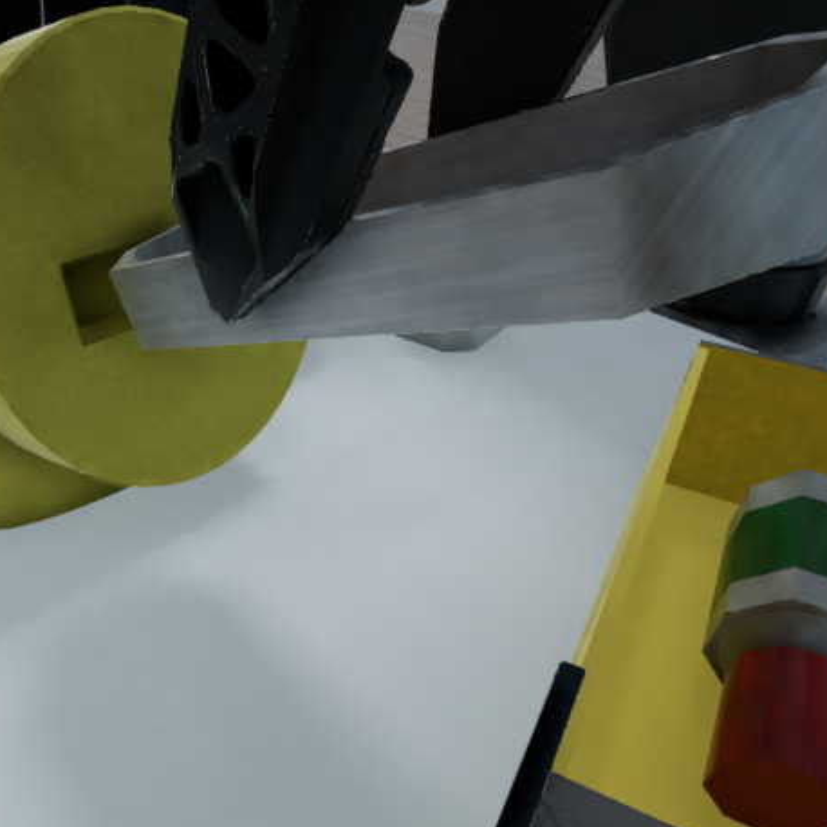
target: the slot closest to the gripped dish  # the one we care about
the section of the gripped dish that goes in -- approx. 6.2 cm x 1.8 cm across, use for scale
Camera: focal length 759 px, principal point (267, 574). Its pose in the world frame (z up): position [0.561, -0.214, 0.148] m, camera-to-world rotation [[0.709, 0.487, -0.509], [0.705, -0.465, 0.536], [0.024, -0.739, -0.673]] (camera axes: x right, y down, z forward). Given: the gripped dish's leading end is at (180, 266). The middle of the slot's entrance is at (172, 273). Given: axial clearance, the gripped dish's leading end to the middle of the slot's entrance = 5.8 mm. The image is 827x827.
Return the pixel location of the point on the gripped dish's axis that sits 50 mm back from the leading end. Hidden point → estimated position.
(320, 239)

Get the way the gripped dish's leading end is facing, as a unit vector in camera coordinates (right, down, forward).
[-0.67, -0.18, 0.72]

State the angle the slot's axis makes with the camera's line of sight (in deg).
37.3 degrees

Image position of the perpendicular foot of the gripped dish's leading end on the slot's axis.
(186, 274)

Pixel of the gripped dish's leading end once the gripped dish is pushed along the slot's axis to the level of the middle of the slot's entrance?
(166, 266)

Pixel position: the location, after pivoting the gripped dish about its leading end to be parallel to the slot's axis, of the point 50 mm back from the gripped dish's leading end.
(324, 272)

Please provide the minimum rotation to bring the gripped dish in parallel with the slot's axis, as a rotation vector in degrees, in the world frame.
[0, 7, 0]

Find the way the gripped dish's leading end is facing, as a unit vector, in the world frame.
[-0.93, -0.01, -0.37]

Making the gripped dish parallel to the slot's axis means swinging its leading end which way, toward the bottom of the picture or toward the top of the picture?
Up

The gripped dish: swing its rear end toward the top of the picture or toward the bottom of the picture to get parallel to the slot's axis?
Down

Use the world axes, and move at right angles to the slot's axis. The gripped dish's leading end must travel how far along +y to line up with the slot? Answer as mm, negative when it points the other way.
1.4

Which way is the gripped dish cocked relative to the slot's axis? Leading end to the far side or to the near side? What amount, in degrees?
Far side, 1.5 degrees

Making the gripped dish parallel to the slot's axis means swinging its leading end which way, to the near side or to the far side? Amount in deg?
Near side, 1.5 degrees

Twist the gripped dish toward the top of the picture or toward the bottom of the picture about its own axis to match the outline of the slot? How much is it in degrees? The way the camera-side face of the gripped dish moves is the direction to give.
Up, 7.9 degrees

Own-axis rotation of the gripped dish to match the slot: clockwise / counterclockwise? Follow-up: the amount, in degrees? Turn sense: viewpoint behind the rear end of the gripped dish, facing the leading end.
Clockwise, 7.9 degrees
